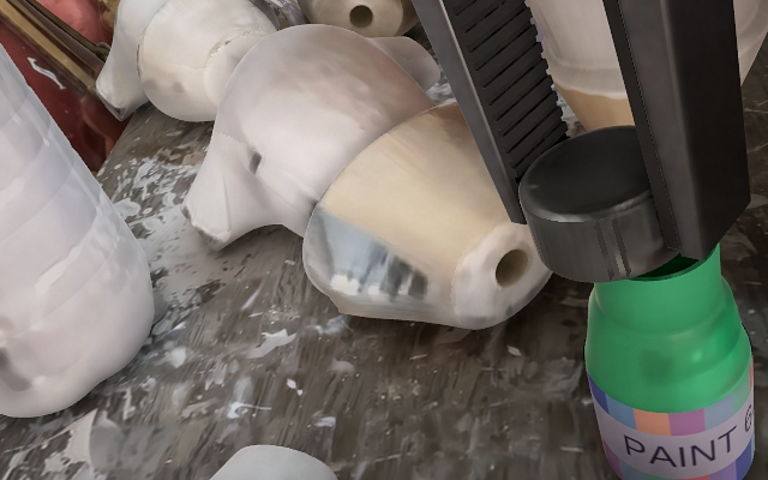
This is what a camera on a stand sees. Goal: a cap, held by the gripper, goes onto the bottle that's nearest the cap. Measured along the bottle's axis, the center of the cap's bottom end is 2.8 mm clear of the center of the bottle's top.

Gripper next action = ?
Tilt the cap's tail end 5 deg right and 3 deg to the near side, pivoting on its leading end. Shift the cap 7.5 mm right and 0.9 mm to the near side. Then slide it straight on.
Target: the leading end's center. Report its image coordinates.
[614, 230]
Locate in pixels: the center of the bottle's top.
[650, 237]
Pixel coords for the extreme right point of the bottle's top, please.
[718, 228]
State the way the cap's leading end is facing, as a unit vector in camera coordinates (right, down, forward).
[0.38, 0.77, 0.51]
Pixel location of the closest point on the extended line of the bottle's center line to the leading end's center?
[649, 228]
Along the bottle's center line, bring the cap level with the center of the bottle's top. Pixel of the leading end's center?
[615, 239]
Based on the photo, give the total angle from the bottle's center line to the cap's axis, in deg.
6 deg
